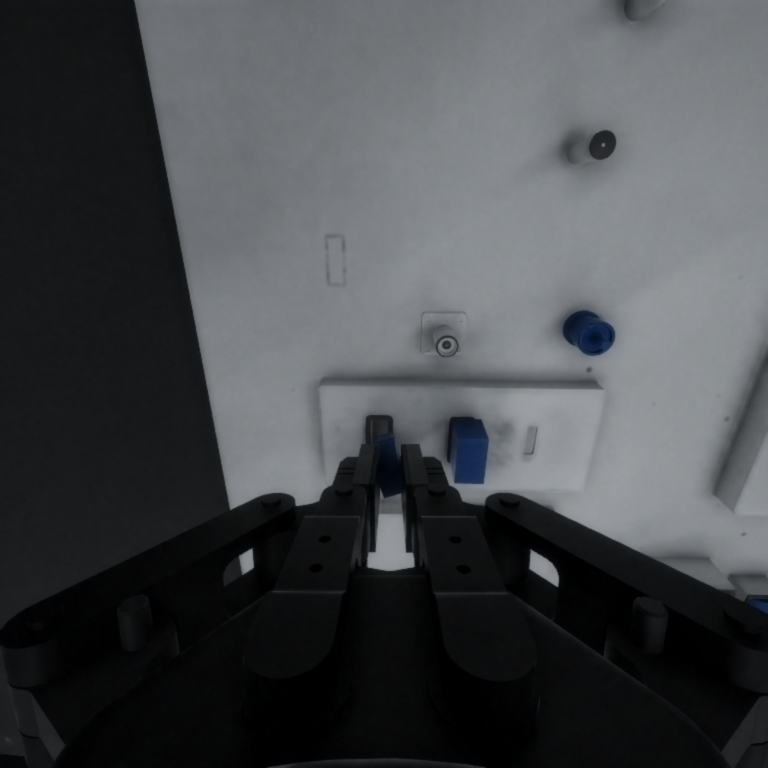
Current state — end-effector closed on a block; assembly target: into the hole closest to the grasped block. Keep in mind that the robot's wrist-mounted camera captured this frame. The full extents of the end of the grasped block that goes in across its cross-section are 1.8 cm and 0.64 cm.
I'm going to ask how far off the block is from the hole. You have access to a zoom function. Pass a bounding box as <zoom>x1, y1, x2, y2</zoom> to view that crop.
<zoom>340, 380, 460, 500</zoom>
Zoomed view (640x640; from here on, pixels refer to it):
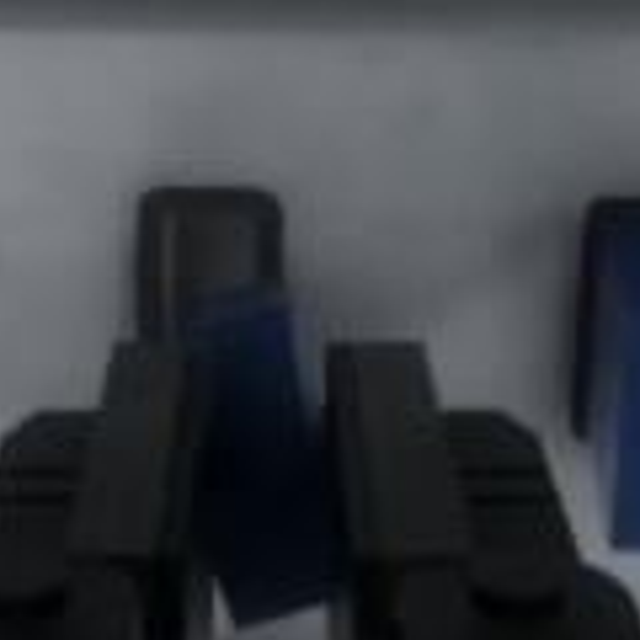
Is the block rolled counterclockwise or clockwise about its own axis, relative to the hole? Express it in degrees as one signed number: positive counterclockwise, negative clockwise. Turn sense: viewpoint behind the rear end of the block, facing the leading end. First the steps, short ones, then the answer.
Across its leading end, its midline runs from (231, 403) to (309, 379)
Matched to the hole, that would run from (229, 391) to (311, 392)
So it's rolled about 19° counterclockwise
Final answer: +19
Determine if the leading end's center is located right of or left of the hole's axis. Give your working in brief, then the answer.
Leading end at (270, 391), hole at (209, 317)
Gap along the axis ≈ 7.4 mm
Pushed straight in, it lands at (272, 340)
Its miss has a component of 63.7 px right
Scale that way ≈ 12.36 px/mm
Offset = 63.7 / 12.36 = 5.2 mm
Final answer: Right
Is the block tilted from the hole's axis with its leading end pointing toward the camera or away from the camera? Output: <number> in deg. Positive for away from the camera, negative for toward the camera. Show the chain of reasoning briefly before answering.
If it were straight, the block would be seen about 33° from end-on
It's seen about 23° from end-on
Its rear end leans 33 - 23 = 10° toward the camera, so its leading end points away from the camera
Final answer: +10
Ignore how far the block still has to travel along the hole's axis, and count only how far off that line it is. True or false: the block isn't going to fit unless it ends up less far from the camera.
True
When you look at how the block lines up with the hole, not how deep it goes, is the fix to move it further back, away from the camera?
No
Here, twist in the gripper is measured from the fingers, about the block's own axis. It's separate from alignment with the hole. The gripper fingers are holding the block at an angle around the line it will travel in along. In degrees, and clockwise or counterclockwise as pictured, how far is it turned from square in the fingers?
18 degrees, counterclockwise
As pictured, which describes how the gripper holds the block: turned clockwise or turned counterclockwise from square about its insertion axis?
It's held turned counterclockwise from square.
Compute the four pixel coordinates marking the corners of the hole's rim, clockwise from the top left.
(161, 211), (256, 212), (255, 419), (164, 417)
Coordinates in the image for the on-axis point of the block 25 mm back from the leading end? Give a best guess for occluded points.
(271, 538)
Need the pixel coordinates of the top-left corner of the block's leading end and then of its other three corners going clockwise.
(194, 300), (273, 276), (344, 481), (267, 504)
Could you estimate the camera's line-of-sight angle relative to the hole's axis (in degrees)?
31°
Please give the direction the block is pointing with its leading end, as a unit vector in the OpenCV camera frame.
[0.01, -0.23, 0.97]
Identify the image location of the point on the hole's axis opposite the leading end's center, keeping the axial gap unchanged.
(205, 367)
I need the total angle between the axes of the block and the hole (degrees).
10°
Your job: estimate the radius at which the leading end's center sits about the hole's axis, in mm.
5.5 mm
